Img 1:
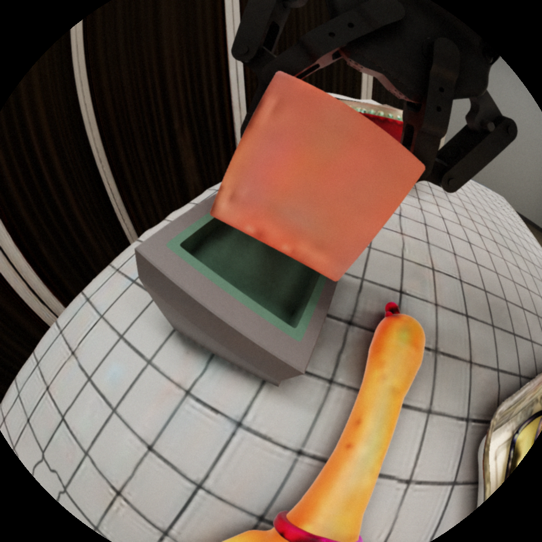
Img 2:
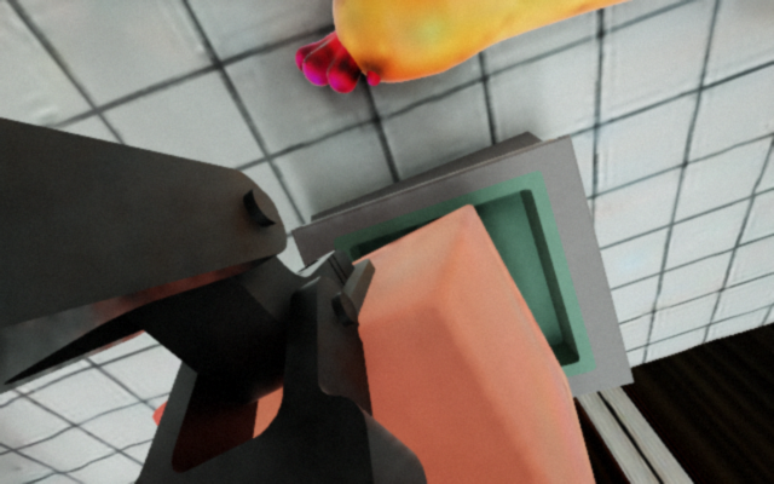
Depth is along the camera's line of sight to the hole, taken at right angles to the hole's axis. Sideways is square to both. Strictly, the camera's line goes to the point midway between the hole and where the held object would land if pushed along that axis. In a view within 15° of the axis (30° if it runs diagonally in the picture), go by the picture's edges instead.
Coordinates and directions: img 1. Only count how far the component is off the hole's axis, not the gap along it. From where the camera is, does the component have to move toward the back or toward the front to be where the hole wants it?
front
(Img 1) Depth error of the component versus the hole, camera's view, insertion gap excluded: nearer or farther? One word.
farther
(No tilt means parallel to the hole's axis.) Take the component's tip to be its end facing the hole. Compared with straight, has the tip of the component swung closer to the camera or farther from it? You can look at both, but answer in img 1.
closer
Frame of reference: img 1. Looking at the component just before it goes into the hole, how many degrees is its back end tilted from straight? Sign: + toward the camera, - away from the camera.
-14°
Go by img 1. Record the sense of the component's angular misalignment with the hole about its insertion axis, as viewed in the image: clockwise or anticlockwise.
anticlockwise
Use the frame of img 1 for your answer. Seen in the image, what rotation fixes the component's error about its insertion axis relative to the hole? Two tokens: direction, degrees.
clockwise 11
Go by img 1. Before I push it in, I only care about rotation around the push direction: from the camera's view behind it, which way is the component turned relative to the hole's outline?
Counterclockwise
